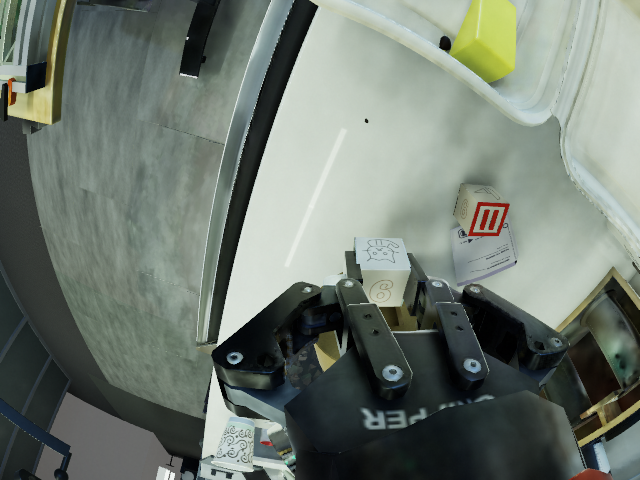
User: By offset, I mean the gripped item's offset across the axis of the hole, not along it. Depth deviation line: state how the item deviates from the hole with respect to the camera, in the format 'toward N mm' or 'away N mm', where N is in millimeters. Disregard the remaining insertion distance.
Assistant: toward 3.6 mm
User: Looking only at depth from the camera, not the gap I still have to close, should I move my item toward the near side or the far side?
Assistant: Toward the far side.
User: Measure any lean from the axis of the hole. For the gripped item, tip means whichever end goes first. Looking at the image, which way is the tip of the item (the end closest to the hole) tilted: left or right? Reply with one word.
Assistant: left
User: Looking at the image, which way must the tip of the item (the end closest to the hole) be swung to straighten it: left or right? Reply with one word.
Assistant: right
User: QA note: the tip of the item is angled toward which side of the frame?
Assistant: Left
